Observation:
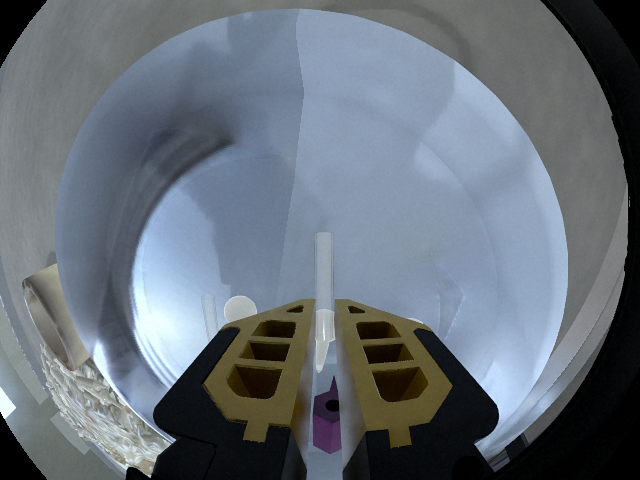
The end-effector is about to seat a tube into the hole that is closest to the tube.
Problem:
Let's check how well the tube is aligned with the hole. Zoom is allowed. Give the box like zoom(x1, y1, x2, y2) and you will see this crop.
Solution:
zoom(190, 220, 420, 450)
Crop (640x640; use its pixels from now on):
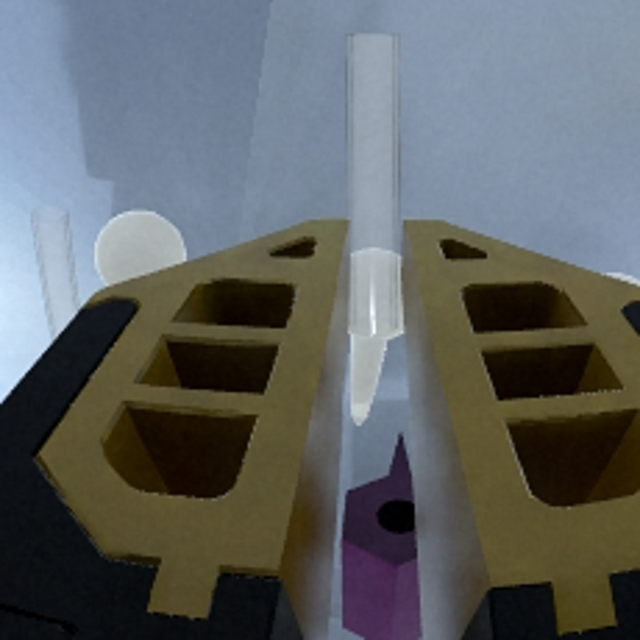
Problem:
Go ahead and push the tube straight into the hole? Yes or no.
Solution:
No. Tilt the tube's tail end 12° to the near side, pivoting on its leading end. Move the tube 5.5 mm right and 1.5 mm to the near side. Then slide it straight in.
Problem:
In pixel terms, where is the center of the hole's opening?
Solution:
(399, 516)
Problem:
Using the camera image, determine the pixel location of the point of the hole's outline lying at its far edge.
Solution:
(399, 499)
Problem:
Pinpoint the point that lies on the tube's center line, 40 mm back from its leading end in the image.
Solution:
(373, 42)
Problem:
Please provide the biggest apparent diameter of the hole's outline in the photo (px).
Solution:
46 px
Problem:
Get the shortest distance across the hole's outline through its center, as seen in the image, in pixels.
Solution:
34 px
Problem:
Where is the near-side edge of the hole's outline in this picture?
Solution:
(398, 533)
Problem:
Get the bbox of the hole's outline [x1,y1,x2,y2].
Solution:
[376, 499, 422, 533]
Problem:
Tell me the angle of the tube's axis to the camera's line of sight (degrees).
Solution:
63°
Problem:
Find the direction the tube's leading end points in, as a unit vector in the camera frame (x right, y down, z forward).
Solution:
[0.00, 1.00, 0.08]
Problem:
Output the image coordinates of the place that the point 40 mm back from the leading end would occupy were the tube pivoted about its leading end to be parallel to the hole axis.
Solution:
(378, 53)
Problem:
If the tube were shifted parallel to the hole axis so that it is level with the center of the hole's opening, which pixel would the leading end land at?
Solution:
(368, 508)
